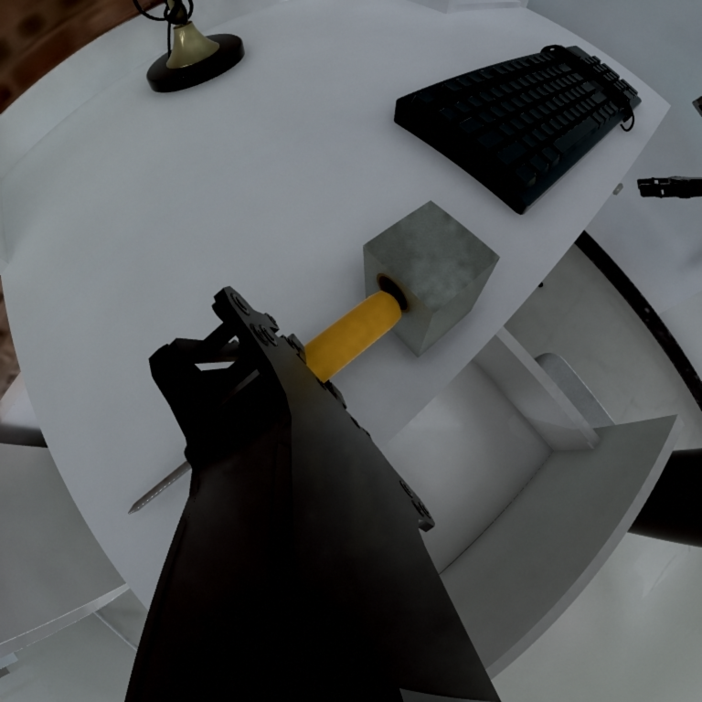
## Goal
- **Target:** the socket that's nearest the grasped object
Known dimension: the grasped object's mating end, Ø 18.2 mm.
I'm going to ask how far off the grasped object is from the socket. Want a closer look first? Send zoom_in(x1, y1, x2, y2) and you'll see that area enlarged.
zoom_in(260, 210, 440, 390)
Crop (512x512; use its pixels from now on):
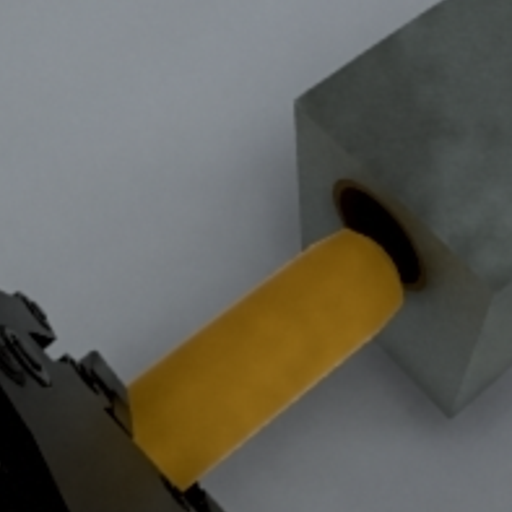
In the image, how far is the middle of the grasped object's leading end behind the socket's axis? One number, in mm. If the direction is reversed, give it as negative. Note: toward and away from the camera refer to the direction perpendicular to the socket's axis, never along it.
0
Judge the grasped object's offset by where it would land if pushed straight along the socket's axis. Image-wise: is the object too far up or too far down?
Too far down
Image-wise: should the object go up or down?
Up
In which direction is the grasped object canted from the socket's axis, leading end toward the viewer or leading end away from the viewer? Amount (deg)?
1° toward
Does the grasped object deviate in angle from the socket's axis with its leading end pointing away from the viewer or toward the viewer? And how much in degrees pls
1° toward
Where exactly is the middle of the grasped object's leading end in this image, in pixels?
(379, 261)
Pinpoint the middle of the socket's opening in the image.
(378, 236)
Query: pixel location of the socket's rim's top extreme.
(341, 189)
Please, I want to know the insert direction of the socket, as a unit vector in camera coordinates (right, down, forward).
[0.77, -0.62, 0.17]
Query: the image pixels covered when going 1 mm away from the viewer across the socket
2.2
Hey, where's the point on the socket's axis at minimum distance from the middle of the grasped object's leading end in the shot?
(367, 244)
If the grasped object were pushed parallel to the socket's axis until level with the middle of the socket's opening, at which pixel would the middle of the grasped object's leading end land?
(390, 252)
